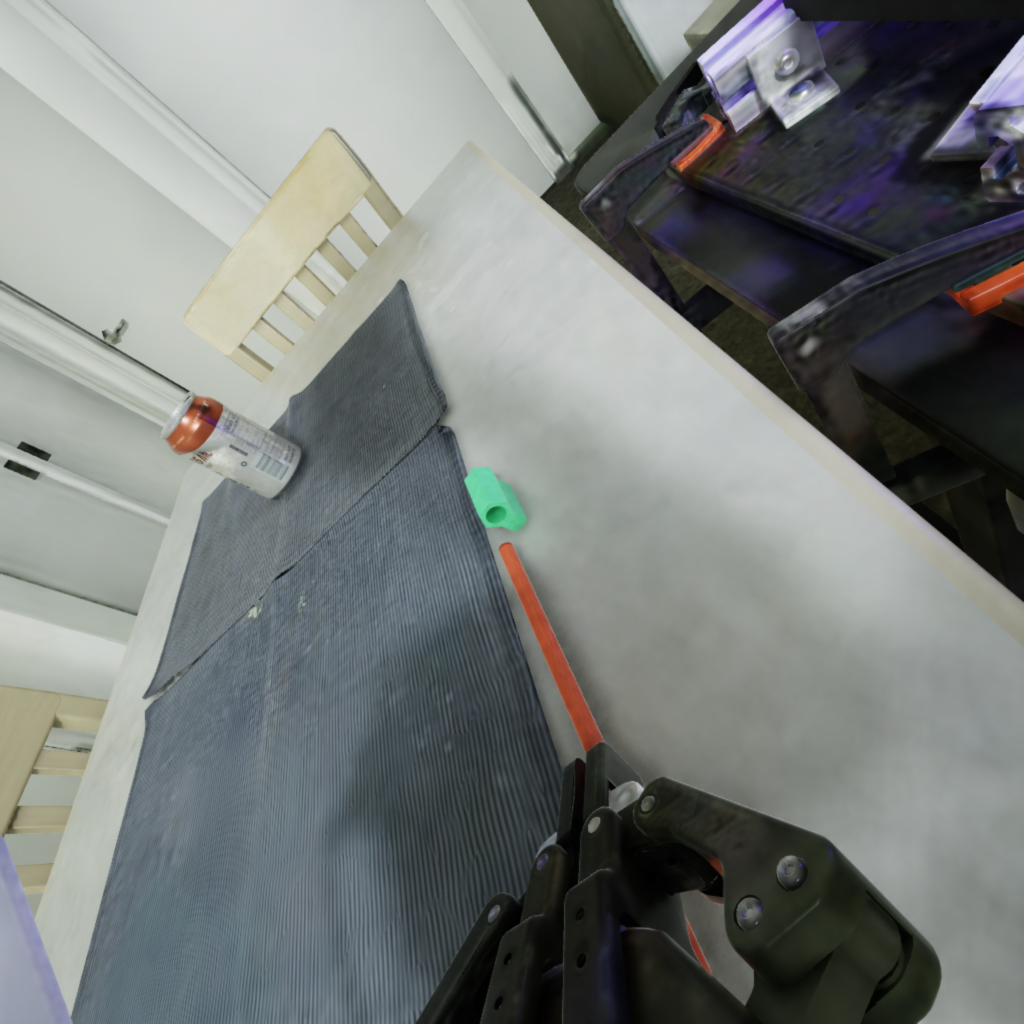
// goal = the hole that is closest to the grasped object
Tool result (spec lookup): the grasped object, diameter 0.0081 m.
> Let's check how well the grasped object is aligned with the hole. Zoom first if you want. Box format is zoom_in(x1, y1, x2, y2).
zoom_in(440, 470, 560, 590)
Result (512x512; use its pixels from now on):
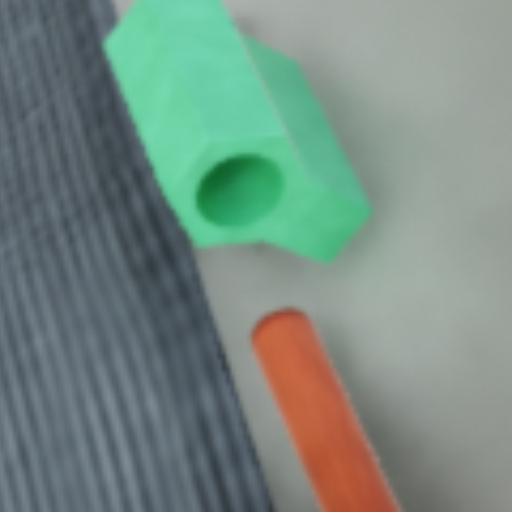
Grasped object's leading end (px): [280, 331]
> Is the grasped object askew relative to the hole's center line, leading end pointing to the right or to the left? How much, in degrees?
0°
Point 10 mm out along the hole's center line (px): [261, 240]
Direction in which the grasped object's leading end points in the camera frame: [-0.30, -0.60, 0.74]
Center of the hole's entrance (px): [240, 191]
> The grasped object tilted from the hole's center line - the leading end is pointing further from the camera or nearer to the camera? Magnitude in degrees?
0°
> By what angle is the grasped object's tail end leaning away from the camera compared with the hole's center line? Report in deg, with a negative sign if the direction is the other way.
0
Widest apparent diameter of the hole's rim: 92 px
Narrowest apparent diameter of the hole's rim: 69 px
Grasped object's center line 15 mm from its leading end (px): [317, 414]
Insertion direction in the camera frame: [-0.29, -0.60, 0.75]
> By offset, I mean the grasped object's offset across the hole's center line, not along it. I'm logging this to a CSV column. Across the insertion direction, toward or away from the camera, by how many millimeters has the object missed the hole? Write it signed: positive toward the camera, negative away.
-5.4
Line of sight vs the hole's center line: 41°
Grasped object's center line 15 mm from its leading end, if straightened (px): [316, 414]
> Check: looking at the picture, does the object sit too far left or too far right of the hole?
Too far left
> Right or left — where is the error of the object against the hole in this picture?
Left
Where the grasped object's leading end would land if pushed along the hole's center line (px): [235, 228]
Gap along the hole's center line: 20.6 mm
